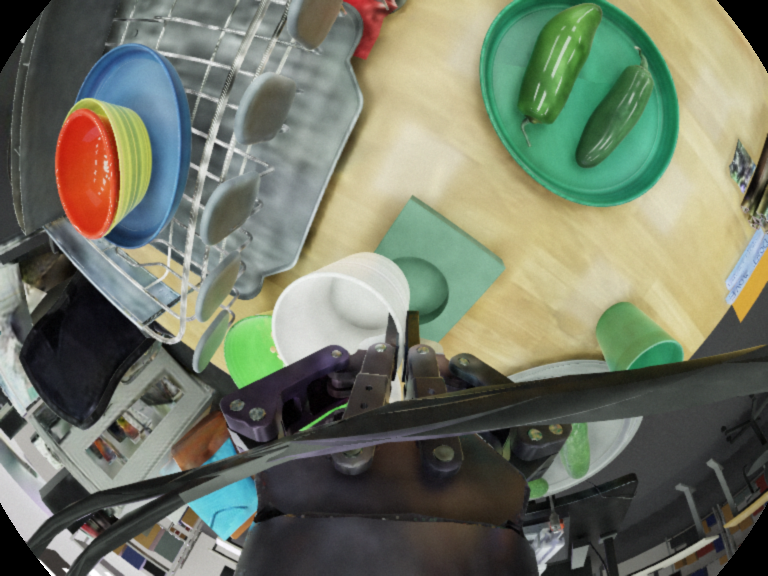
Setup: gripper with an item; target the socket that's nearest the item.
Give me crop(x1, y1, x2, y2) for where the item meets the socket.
crop(290, 240, 520, 470)
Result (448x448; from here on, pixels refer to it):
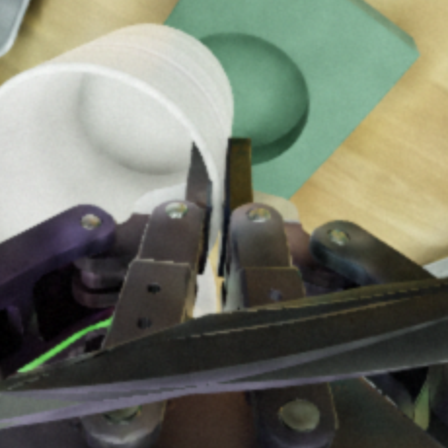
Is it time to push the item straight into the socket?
Not yet. Swing the item's back end 10° away from the camera, pivoting on its leading end. Move the item 32 mm right and 5 mm away from the camera. Then guide it straight in.
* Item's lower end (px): (152, 103)
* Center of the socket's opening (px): (234, 103)
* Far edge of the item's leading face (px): (127, 171)
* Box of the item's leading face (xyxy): [75, 23, 233, 177]
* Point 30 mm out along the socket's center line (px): (225, 136)
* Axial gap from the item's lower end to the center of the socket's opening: 36 mm
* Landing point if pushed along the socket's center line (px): (171, 67)
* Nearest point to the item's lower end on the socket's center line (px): (223, 144)
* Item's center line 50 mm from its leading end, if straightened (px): (115, 174)
